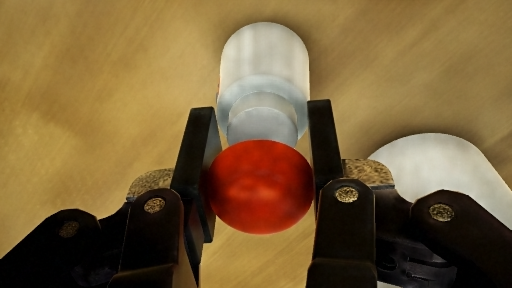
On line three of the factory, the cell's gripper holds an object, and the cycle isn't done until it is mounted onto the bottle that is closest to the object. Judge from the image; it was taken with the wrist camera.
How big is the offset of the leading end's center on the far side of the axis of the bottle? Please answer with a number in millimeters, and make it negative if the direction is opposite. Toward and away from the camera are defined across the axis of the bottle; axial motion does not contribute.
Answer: +2.4
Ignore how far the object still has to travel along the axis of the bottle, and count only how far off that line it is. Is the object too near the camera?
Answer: No
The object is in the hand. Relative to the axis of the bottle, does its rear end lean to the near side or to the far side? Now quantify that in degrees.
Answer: 1 deg to the far side
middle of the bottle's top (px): (261, 138)
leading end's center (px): (260, 180)
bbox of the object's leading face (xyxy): [207, 138, 313, 216]
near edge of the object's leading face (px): (262, 138)
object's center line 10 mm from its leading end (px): (259, 206)
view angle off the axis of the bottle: 36 deg
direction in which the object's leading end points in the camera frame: [0.04, -0.62, 0.79]
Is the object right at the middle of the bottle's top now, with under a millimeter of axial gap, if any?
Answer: no
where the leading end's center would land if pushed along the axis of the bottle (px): (262, 144)
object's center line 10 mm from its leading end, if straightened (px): (259, 205)
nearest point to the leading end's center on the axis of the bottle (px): (260, 173)
